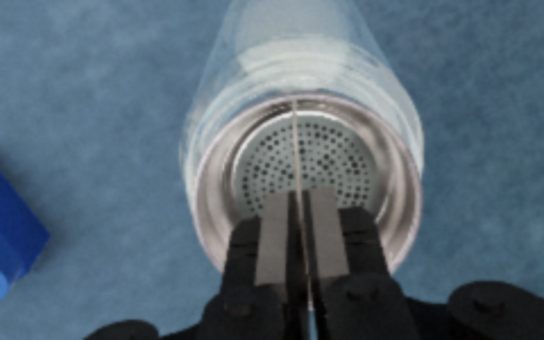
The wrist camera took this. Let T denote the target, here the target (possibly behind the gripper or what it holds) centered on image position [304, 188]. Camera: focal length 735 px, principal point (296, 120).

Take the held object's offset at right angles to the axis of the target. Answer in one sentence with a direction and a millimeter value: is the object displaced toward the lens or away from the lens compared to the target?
It is displaced 3.0 mm toward the lens.
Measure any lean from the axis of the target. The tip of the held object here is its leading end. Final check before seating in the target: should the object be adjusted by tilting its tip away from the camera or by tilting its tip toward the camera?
It should be adjusted by tilting its tip 5° toward the camera.
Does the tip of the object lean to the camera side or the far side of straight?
It leans to the far side, by 5°.
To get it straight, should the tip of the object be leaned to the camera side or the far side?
Lean it 5° to the camera side.
